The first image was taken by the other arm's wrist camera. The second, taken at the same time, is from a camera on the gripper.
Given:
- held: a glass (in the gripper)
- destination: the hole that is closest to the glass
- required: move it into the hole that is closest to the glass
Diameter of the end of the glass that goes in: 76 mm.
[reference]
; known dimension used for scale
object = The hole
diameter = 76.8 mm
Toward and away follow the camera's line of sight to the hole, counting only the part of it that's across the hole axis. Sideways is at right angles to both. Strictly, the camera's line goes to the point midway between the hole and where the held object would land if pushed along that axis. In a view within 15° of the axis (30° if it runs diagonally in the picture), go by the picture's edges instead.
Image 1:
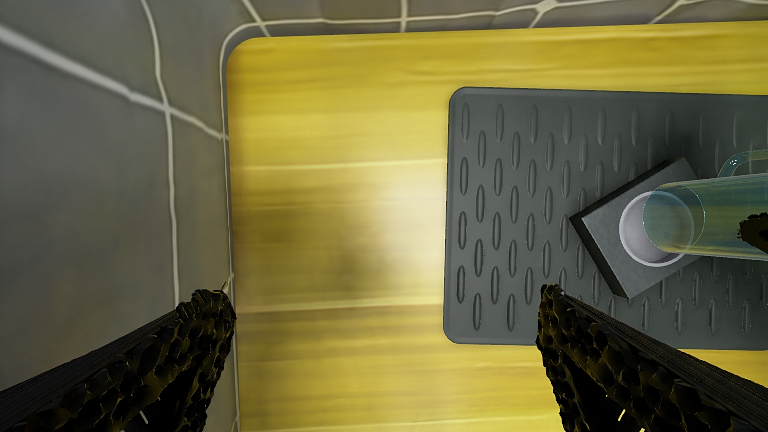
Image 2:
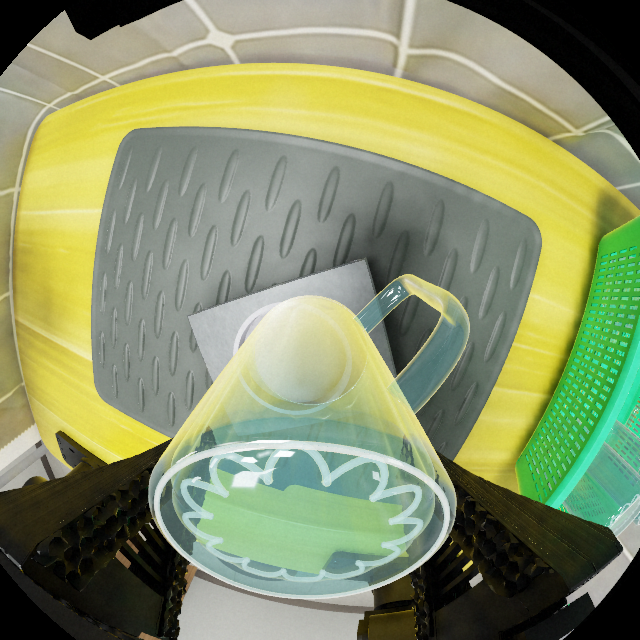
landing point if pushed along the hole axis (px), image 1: (667, 217)
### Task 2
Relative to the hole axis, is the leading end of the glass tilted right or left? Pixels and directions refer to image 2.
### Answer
left
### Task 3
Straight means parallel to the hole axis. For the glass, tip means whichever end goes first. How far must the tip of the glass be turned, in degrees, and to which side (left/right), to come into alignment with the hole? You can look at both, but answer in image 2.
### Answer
5 degrees, right
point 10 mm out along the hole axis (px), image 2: (287, 367)
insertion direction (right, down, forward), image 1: [-0.01, 0.00, 1.00]
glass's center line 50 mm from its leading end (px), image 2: (308, 389)
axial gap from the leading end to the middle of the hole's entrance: 7 mm
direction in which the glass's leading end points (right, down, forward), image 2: [-0.01, -0.22, 0.98]
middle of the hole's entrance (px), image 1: (656, 228)
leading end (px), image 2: (310, 354)
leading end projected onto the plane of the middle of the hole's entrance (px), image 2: (311, 350)
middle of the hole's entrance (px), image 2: (290, 362)
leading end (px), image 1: (673, 217)
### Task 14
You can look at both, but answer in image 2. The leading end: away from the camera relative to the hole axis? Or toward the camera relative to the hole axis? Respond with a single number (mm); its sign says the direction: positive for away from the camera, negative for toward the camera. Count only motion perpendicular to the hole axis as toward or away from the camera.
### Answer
-14
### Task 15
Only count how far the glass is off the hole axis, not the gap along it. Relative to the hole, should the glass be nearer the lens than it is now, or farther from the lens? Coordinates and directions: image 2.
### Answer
Farther
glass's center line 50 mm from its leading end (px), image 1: (725, 217)
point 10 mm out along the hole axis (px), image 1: (664, 229)
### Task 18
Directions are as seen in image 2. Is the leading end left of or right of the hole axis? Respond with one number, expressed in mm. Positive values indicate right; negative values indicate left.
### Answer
10
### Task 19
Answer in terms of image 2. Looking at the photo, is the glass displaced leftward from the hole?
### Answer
No
